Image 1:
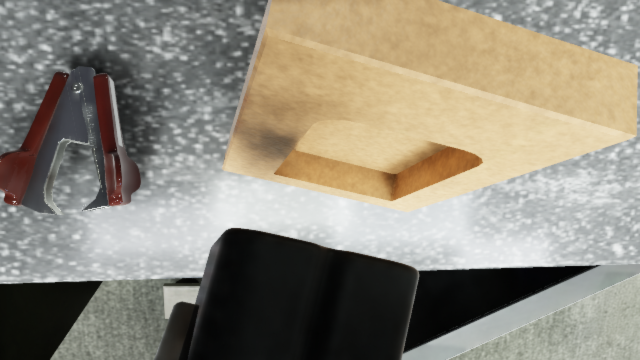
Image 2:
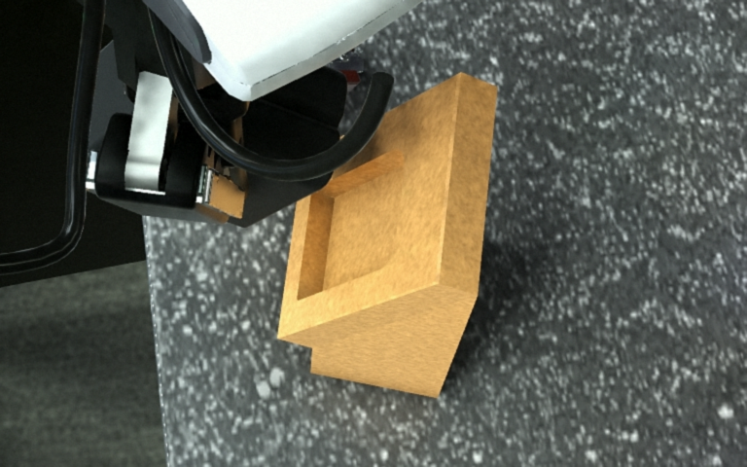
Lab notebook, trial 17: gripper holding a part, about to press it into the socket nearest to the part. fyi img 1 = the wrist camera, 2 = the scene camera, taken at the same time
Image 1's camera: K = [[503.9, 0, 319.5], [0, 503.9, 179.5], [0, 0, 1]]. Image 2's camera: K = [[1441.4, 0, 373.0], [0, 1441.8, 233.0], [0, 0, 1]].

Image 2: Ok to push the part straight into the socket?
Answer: Not yet. Shift the part 18.4 mm toward the bottom of the picture and 1.8 mm further from the camera. Then guide it straight in.
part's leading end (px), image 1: (300, 252)
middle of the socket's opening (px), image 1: (365, 167)
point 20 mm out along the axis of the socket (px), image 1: (354, 235)
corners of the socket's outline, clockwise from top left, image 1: (321, 112), (496, 158), (391, 201), (273, 174)
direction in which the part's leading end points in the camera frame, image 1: [0.19, -0.95, 0.23]
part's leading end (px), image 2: (298, 151)
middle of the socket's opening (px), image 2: (349, 224)
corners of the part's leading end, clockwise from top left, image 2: (265, 122), (353, 66), (335, 184), (247, 229)
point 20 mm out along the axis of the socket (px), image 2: (300, 208)
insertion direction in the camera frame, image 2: [0.84, 0.27, 0.47]
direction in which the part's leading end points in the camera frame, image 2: [0.84, 0.29, 0.45]
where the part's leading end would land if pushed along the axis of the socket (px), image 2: (368, 175)
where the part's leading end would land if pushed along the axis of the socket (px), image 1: (319, 146)

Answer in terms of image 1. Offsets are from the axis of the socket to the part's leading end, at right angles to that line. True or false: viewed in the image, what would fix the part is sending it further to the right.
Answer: True
